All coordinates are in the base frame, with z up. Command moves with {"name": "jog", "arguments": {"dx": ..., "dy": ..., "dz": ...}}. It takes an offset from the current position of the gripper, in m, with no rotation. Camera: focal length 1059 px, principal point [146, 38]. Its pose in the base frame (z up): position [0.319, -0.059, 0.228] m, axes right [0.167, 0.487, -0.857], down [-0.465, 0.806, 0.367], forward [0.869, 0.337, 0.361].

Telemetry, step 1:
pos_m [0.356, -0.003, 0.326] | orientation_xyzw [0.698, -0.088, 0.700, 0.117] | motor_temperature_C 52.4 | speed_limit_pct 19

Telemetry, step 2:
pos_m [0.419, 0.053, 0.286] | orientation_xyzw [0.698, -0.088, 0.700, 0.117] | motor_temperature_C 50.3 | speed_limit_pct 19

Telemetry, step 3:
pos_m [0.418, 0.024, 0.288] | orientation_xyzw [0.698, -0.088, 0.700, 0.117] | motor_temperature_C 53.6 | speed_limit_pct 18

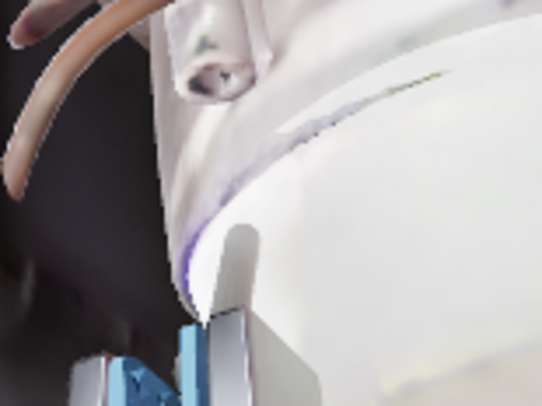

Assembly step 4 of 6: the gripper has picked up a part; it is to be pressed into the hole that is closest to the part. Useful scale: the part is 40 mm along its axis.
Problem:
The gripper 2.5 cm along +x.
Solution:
{"name": "jog", "arguments": {"dx": 0.025, "dy": 0.000, "dz": 0.000}}
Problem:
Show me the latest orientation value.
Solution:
[0.698, -0.088, 0.700, 0.117]
